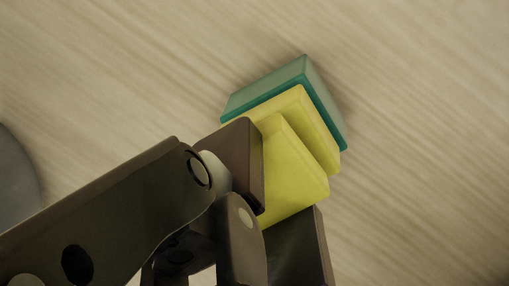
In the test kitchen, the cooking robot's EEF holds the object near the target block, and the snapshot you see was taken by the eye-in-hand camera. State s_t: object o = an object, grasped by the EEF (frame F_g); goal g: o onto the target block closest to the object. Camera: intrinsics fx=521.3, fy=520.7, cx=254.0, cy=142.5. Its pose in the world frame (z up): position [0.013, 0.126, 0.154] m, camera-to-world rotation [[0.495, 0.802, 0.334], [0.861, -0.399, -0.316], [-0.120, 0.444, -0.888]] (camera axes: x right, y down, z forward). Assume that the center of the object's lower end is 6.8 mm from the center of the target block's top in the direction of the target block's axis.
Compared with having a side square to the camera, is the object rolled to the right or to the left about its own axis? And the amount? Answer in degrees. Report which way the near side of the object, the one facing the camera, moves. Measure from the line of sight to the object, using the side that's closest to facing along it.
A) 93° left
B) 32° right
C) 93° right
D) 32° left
D
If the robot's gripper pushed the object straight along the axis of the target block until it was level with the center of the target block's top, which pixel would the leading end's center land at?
(261, 157)
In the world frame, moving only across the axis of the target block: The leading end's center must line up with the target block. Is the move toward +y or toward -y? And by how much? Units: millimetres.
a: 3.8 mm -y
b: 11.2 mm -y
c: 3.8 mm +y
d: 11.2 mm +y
c
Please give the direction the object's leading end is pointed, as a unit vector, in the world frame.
[-0.17, -0.05, -0.98]
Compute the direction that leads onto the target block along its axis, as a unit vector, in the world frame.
[0.00, 0.00, -1.00]
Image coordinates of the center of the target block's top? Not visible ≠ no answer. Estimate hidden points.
(276, 159)
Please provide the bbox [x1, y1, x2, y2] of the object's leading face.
[190, 110, 327, 218]
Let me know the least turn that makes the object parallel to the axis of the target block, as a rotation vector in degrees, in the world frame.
[3, -10, 0]
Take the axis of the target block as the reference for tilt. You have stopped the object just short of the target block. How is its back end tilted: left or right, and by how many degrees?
Right, 9°
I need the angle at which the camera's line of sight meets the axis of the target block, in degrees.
29°
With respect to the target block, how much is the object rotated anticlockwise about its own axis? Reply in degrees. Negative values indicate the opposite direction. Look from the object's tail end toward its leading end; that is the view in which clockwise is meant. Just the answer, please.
2
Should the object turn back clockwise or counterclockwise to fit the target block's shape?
clockwise
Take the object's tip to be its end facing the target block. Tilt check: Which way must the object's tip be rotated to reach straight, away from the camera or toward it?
The tip must be rotated 6° away from the camera.
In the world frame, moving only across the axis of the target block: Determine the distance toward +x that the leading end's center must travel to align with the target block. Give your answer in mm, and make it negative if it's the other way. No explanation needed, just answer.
2.5
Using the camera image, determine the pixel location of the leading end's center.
(259, 168)
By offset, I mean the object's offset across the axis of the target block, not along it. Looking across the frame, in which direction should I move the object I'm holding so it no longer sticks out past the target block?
To the right.
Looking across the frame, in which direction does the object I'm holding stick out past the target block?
To the left.
